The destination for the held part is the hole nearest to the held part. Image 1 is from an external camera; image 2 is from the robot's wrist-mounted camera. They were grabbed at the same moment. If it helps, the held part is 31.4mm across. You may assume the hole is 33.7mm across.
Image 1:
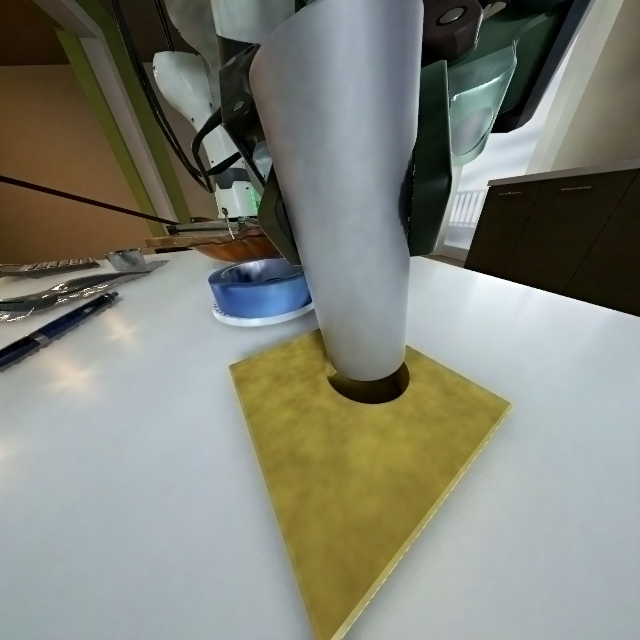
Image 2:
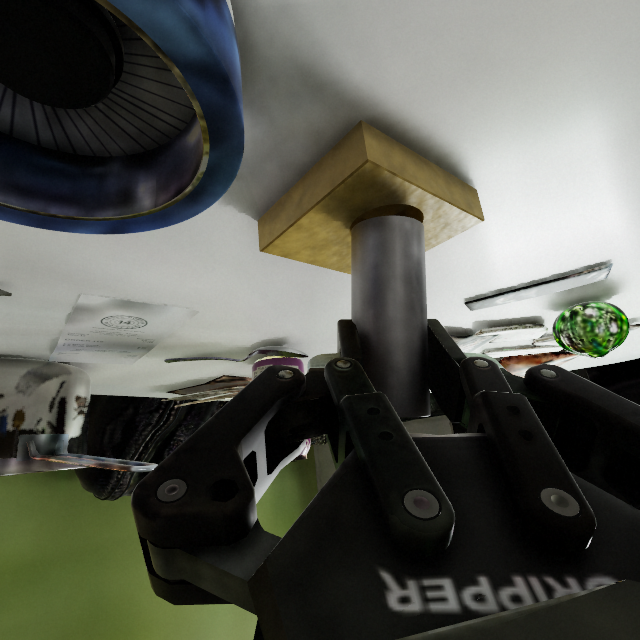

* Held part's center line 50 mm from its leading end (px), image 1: (349, 220)
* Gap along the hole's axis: 5.7 mm
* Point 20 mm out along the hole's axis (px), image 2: (393, 265)
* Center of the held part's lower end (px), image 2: (387, 231)
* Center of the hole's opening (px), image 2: (386, 226)
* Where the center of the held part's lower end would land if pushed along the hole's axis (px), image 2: (385, 220)
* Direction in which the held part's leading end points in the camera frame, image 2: [0.01, -0.98, 0.18]
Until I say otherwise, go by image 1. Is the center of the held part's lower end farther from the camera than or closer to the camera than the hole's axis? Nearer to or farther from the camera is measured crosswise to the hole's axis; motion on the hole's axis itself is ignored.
Farther
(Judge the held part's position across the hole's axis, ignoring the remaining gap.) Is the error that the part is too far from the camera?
Yes
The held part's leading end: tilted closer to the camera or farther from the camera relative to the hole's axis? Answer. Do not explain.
Farther
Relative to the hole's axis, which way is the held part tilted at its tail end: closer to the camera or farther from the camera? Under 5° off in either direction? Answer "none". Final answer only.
Closer
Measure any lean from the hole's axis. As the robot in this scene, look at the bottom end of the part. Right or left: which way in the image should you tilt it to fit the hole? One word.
left
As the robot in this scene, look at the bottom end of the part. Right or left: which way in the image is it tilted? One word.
right
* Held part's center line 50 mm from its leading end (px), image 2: (389, 345)
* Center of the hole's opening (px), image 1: (365, 367)
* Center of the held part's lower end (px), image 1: (364, 349)
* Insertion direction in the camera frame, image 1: [0.07, 0.86, 0.51]
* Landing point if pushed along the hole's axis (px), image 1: (363, 359)
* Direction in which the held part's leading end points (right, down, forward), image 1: [0.22, 0.79, 0.57]
